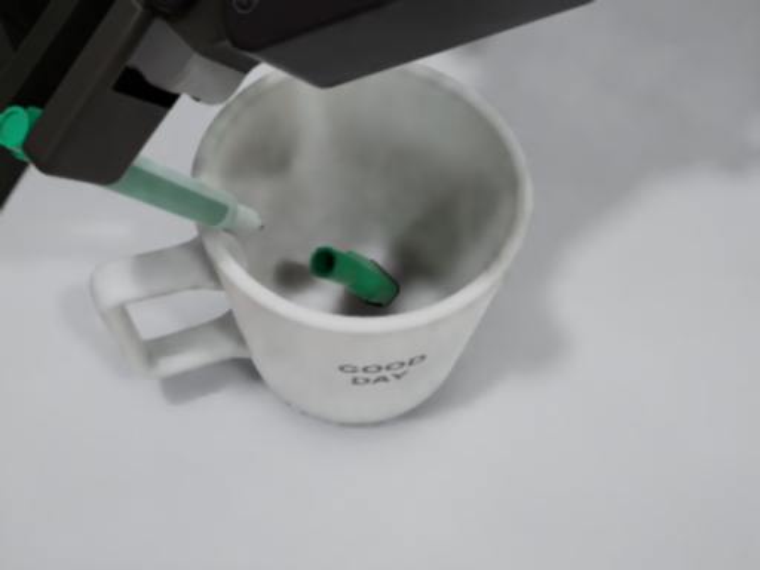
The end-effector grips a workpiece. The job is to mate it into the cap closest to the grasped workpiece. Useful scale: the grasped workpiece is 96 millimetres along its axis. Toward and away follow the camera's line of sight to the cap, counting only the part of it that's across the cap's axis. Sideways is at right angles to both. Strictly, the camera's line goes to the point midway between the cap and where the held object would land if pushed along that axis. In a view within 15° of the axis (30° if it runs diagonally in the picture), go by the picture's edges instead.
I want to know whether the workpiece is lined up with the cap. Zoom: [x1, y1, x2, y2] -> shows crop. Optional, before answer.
[170, 150, 350, 330]
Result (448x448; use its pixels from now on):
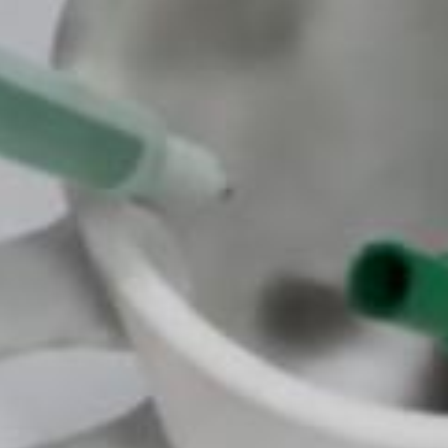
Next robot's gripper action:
Move the workpiece 2.7 mm down in the image and 5.3 mm closer to the camera. Then guide it straight in.
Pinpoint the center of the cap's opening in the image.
(381, 279)
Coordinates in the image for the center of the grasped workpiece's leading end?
(226, 192)
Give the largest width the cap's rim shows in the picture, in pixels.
57 px
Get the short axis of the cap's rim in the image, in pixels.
51 px
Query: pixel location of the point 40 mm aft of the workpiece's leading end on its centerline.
(27, 113)
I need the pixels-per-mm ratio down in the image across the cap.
8.0
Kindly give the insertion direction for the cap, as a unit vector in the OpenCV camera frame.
[0.35, 0.14, 0.92]
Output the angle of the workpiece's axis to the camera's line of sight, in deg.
31.0 degrees
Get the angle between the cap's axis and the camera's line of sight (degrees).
26.1 degrees
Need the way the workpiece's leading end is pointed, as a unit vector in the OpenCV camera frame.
[0.37, 0.13, 0.92]
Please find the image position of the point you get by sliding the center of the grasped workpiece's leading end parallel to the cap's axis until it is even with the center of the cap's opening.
(354, 245)
